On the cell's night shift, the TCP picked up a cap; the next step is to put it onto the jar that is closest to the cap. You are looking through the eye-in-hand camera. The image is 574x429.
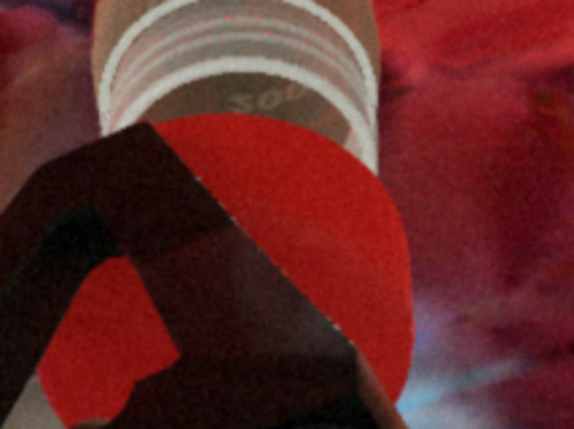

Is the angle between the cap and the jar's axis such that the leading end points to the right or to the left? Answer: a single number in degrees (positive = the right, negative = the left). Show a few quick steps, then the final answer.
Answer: Leading end at (225, 263)
10 mm back along its center line: (224, 320)
If it were straight, that would be at (226, 320)
The difference has a component of 1.8 px to the left
At about 8.97 px/mm, that's 1.8 / 8.97 = 0.2 mm
Its rear end leans asin(0.2 / 10) = 1° that way, so its leading end points to the right
=> +1
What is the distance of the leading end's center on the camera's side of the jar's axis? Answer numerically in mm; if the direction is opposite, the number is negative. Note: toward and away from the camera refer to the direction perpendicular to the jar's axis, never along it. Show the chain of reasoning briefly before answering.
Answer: Leading end at (225, 263), jar at (241, 176)
Gap along the axis ≈ 17.4 mm
Pushed straight on, it lands at (223, 175)
Its miss has a component of 1.8 px nearer to the camera
Scale that way ≈ 6.41 px/mm
Offset = 1.8 / 6.41 = 0.3 mm
=> +0.3
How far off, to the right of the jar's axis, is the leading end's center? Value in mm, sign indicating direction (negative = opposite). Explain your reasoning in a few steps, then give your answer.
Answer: Leading end at (225, 263), jar at (241, 176)
Gap along the axis ≈ 17.4 mm
Pushed straight on, it lands at (223, 175)
Its miss has a component of 18.5 px to the left
Scale that way ≈ 7.98 px/mm
Offset = 18.5 / 7.98 = 2.3 mm
=> -2.3
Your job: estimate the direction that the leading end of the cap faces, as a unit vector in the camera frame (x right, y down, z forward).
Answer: [-0.04, -0.55, 0.84]
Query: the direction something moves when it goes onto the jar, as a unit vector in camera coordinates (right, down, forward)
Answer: [-0.06, -0.55, 0.84]
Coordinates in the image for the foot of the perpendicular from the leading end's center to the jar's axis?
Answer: (245, 264)
